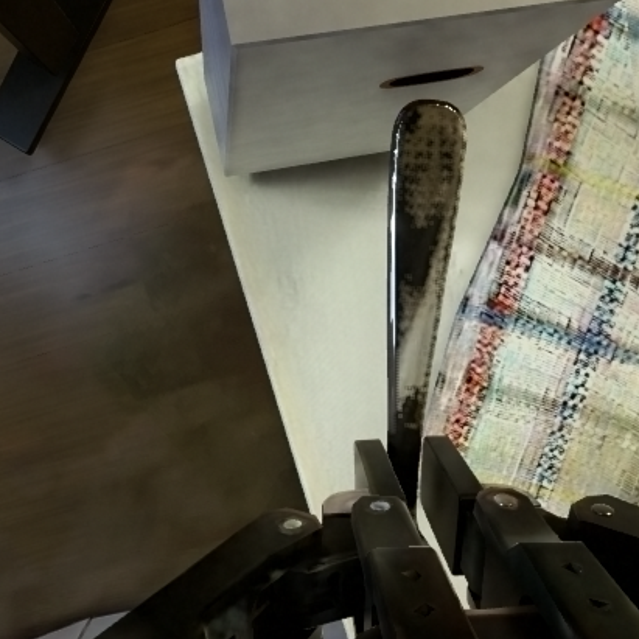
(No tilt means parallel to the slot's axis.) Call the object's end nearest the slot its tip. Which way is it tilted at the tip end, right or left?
right
